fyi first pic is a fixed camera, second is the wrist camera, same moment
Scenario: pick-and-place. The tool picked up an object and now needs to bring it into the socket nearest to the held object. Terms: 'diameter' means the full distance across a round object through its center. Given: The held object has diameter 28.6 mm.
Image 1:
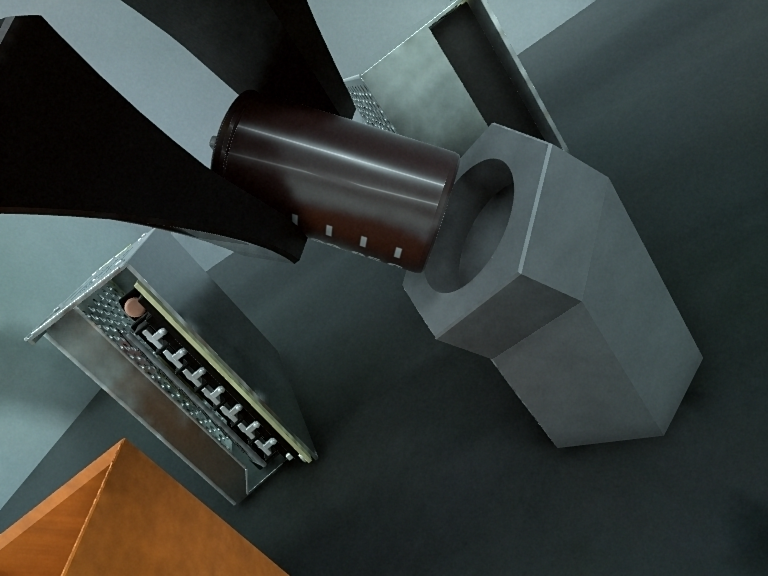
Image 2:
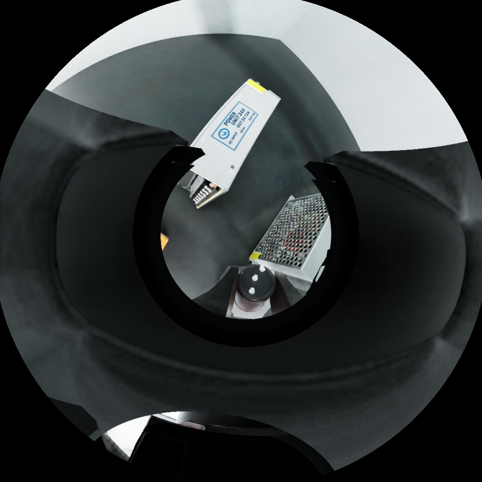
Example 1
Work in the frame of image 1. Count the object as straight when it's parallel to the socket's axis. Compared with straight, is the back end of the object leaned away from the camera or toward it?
Away from the camera
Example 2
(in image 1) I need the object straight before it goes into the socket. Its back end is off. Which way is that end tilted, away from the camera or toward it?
Away from the camera.
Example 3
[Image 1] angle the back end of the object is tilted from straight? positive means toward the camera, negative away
-25°
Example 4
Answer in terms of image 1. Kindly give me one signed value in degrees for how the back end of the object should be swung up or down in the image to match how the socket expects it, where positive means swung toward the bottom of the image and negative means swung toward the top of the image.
-8°
